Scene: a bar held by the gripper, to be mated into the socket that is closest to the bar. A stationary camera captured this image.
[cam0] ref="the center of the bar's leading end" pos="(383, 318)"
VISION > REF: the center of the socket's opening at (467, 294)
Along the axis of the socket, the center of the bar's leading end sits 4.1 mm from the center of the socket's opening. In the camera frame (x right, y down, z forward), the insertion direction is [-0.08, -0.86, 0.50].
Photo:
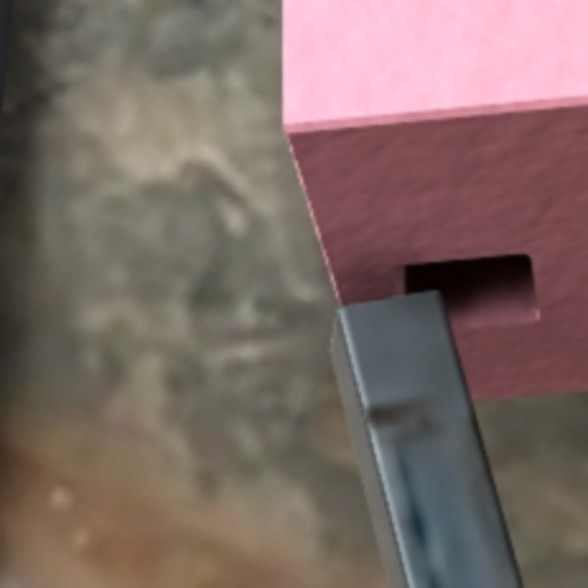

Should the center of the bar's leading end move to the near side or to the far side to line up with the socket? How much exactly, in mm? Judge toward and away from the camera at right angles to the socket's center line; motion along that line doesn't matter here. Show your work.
Leading end at (383, 318), socket at (467, 294)
Gap along the axis ≈ 4.1 mm
Pushed straight in, it lands at (382, 284)
Its miss has a component of 14.0 px to the near side
Scale that way ≈ 4.81 px/mm
Offset = 14.0 / 4.81 = 2.9 mm
So: 2.9 mm to the far side

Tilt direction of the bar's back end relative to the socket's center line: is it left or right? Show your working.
Leading end at (383, 318)
20 mm back along its center line: (430, 496)
If it were straight, that would be at (389, 494)
The difference has a component of 40.5 px right
At about 10.09 px/mm, that's 40.5 / 10.09 = 4.0 mm
Its back end leans asin(4.0 / 20) = 12° that way, so its leading end points left
So: Right

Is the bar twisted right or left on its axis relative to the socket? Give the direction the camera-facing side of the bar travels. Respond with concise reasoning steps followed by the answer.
Across its leading end, its midline runs from (331, 328) to (435, 309)
Matched to the socket, that would run from (332, 332) to (435, 304)
So it's rolled about 13° right
So: Right

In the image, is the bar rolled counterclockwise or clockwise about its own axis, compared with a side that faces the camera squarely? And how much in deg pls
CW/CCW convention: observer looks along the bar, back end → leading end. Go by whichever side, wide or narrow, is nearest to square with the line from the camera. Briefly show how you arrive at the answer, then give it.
Across its leading end, its midline runs from (331, 328) to (435, 309)
Square to the camera, that would run from (332, 332) to (435, 305)
So it's rolled about 12° clockwise
So: 12° clockwise

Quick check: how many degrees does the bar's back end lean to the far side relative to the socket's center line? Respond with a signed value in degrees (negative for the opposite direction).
+6

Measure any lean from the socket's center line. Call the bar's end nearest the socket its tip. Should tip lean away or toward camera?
away
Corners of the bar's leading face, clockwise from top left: (335, 304), (441, 286), (429, 331), (328, 350)
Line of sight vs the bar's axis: 67°
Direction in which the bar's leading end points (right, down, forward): [-0.27, -0.89, 0.38]
